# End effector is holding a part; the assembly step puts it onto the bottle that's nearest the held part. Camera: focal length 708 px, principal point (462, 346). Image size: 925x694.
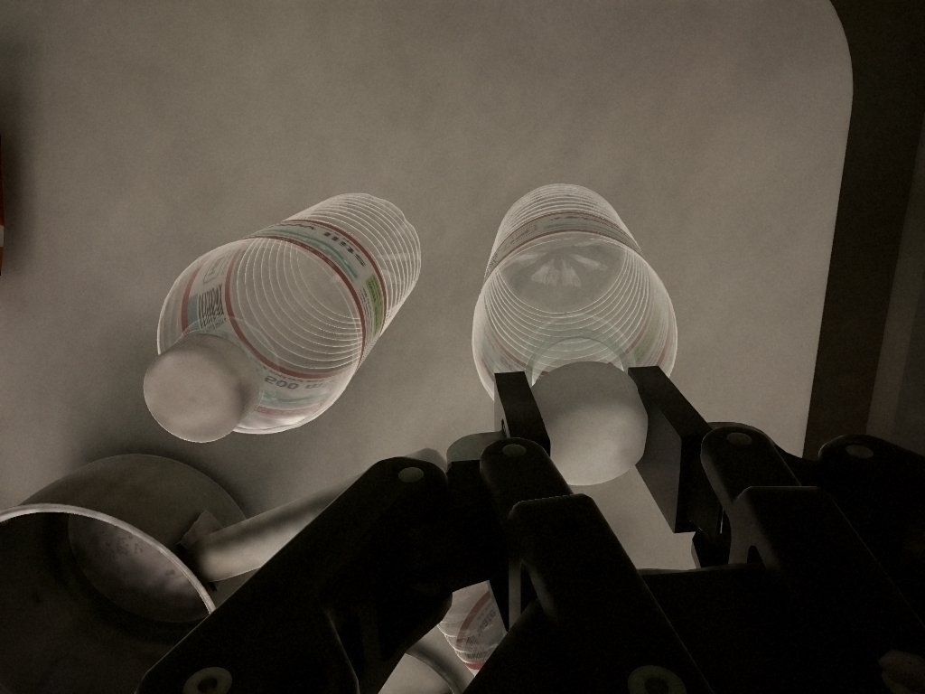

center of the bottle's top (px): (578, 382)
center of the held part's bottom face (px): (580, 410)
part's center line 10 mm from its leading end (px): (589, 439)
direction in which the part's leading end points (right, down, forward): [-0.06, -0.55, 0.83]
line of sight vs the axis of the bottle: 22°
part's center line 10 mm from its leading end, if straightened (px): (583, 429)
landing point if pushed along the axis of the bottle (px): (575, 374)
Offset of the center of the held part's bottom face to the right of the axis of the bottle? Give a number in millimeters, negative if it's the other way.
0
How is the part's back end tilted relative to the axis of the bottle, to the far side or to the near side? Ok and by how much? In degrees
far side, 16°
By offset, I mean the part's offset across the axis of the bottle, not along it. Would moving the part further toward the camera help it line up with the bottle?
No
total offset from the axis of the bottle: 2 mm
